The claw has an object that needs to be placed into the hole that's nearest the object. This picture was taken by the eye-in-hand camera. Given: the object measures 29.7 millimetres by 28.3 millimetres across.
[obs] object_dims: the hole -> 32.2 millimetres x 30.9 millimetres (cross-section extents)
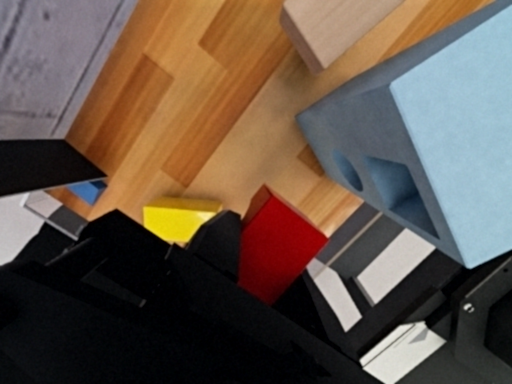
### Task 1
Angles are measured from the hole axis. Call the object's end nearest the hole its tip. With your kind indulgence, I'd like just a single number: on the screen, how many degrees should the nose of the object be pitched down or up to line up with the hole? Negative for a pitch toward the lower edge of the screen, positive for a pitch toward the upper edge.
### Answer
-19°
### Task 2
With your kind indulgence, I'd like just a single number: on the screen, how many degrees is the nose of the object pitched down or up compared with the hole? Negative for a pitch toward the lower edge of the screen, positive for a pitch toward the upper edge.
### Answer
+19°
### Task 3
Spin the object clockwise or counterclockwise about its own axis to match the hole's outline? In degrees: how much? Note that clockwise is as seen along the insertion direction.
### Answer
clockwise, 1 degree
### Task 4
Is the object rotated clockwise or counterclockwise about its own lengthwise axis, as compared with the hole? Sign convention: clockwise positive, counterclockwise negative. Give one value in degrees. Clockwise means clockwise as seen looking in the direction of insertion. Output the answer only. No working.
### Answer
-1
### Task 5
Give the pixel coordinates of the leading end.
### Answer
x=293, y=207
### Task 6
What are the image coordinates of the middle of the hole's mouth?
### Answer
x=395, y=191
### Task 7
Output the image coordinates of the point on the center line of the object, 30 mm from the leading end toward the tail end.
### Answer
x=251, y=257
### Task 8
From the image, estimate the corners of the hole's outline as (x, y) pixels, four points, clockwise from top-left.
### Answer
x=359, y=153, x=406, y=164, x=441, y=241, x=387, y=209
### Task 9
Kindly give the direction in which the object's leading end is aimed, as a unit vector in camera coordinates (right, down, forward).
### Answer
[0.63, -0.77, -0.11]
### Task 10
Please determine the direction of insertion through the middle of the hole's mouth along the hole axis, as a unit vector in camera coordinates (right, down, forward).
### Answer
[0.84, -0.53, -0.15]
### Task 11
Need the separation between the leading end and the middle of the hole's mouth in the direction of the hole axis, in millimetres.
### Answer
38.0 mm
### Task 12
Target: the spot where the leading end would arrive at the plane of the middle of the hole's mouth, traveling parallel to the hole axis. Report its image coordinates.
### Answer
x=372, y=160
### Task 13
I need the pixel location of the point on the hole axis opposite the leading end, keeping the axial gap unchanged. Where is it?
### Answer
x=312, y=238
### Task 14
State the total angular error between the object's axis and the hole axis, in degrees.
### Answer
19 degrees
